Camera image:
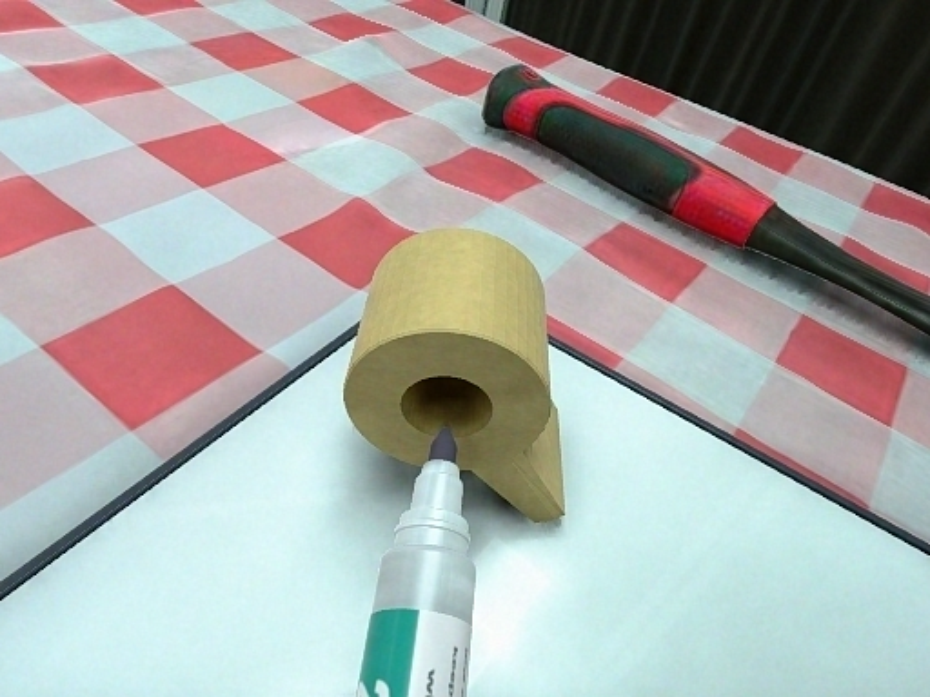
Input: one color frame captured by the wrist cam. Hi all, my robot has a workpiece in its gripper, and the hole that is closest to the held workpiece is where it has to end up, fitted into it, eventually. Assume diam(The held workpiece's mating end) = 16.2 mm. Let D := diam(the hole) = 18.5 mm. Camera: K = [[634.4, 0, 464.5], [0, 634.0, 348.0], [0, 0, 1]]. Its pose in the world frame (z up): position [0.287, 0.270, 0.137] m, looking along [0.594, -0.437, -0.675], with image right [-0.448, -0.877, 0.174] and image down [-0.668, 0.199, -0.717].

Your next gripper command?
Tilt the workpiece's rear end 9.5° toward the viewer, pivoting on its leading end. Then push it straight in.
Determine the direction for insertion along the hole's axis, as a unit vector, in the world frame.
[0.86, -0.50, 0.00]
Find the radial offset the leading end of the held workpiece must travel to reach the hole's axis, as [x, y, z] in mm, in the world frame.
[0.2, 0.3, 0.1]
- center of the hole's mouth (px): (446, 408)
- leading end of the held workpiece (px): (446, 427)
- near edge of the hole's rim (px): (449, 376)
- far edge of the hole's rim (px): (443, 438)
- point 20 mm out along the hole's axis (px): (437, 493)
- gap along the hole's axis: 4.8 mm
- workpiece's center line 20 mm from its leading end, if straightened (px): (437, 518)
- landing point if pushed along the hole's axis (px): (448, 409)
